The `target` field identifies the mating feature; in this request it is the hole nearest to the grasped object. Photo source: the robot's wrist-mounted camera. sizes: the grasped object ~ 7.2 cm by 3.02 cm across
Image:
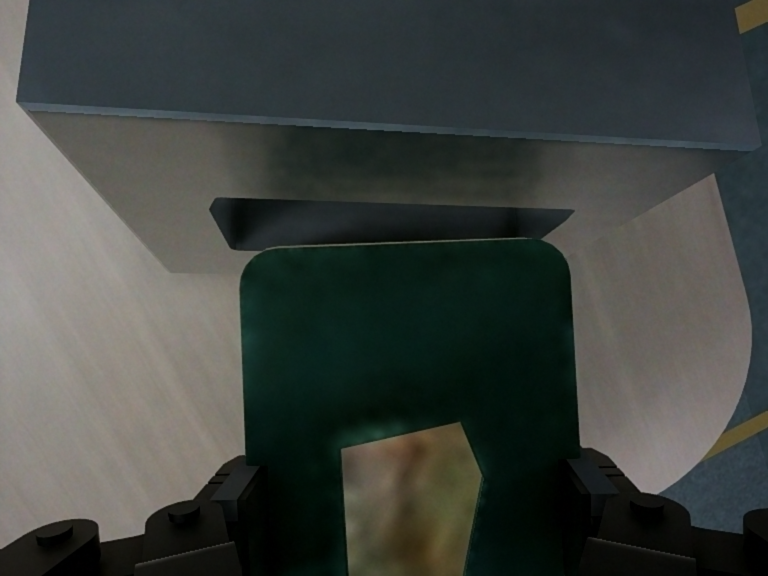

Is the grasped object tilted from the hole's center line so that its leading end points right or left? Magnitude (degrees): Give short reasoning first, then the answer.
Leading end at [400, 245]
50 mm back along its center line: [409, 461]
If it were straight, that would be at [408, 469]
The difference has a component of 2.0 px right
At about 4.5 px/mm, that's 2.0 / 4.5 = 0.4 mm
Its back end leans asin(0.4 / 50) = 0° that way
Answer: 0°

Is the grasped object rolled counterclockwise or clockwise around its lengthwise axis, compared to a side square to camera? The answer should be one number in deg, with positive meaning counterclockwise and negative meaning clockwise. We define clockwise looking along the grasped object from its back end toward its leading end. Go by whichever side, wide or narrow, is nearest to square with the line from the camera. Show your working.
Across its leading end, its midline runs from [268, 252] to [535, 239]
Square to the camera, that would run from [267, 251] to [534, 239]
So it's rolled about 1° counterclockwise
Answer: 1

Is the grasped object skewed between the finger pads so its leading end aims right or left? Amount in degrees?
0°

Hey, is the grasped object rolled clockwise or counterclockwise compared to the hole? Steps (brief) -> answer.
Across its leading end, its midline runs from [268, 252] to [535, 239]
Matched to the hole, that would run from [263, 248] to [526, 243]
So it's rolled about 13° counterclockwise
Answer: Counterclockwise

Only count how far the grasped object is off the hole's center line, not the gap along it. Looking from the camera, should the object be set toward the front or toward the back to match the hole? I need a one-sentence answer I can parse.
It should be set toward the front.

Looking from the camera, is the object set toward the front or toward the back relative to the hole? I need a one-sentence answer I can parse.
It is set toward the back.

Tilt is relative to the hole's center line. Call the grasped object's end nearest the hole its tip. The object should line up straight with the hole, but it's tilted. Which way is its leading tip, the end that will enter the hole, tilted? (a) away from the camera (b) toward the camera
b

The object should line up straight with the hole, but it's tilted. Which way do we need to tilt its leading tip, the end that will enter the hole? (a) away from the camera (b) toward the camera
a

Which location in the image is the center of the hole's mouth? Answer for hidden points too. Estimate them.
[389, 231]

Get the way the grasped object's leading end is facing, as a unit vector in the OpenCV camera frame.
[-0.04, -1.00, 0.05]

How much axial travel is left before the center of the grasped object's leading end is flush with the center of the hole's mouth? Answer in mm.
2.3 mm

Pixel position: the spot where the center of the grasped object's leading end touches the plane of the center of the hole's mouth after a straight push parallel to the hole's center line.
[399, 236]
